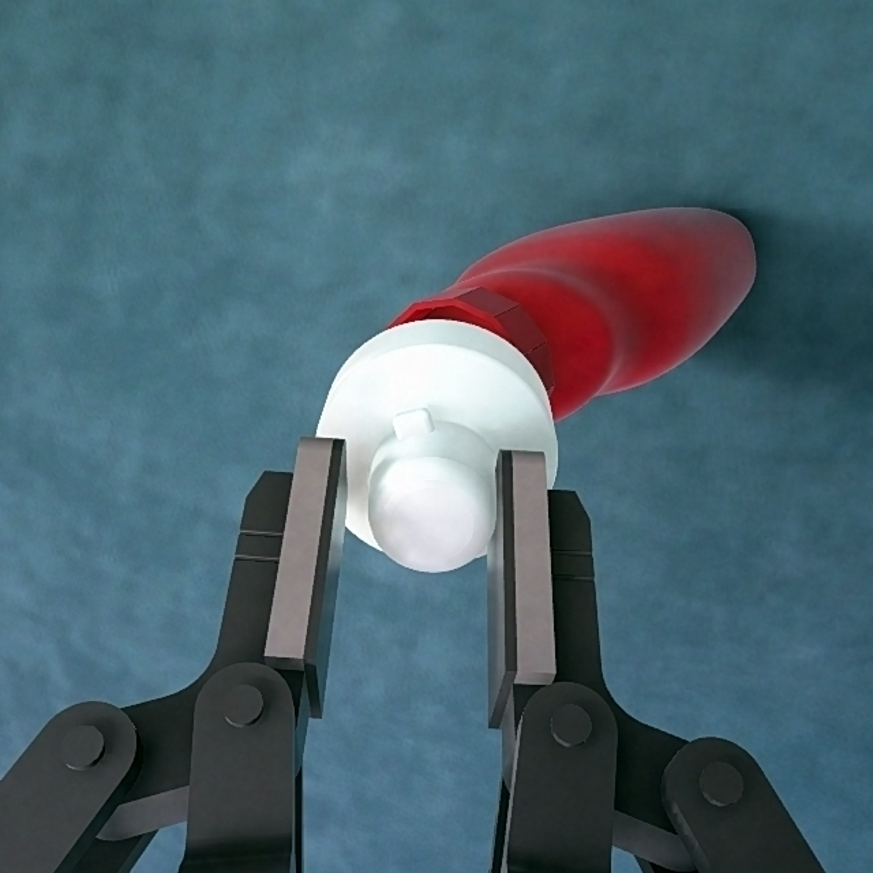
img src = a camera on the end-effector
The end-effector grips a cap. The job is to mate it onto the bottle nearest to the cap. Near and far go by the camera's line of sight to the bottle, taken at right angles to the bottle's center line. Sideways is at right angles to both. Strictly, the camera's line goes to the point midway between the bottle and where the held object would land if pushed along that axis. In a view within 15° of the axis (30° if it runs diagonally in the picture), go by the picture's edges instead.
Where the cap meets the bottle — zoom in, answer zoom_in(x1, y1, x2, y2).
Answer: zoom_in(230, 180, 710, 660)
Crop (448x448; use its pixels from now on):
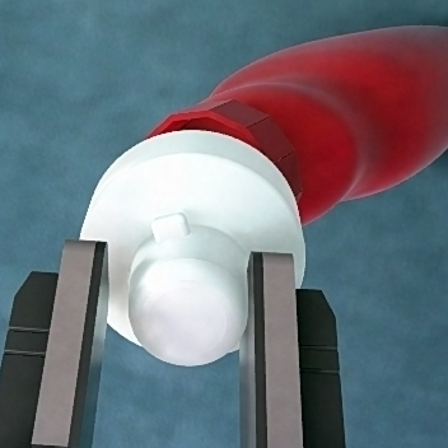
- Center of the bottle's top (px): (203, 191)
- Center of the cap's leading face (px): (193, 230)
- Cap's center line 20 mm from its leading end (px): (190, 276)
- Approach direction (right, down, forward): [0.46, -0.32, 0.83]
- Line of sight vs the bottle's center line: 31 deg
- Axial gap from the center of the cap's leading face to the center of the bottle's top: 21 mm
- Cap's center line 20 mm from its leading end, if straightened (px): (142, 264)
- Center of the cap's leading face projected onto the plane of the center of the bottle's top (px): (237, 201)
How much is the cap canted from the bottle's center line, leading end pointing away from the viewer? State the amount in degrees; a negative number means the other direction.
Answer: 18
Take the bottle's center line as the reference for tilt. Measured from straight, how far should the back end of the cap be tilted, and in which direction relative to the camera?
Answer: 18°, away from the camera
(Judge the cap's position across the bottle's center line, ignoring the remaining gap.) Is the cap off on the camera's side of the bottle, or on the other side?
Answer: the camera's side
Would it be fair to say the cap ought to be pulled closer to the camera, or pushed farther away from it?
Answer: pushed
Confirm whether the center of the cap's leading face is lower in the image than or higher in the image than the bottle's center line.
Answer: Lower
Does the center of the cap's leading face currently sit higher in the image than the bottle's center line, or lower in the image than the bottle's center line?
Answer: Lower
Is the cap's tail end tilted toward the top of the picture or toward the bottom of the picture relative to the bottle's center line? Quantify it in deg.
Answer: Down, 19 deg
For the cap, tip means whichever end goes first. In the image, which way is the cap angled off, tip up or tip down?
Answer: Tip up
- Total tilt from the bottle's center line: 26 deg
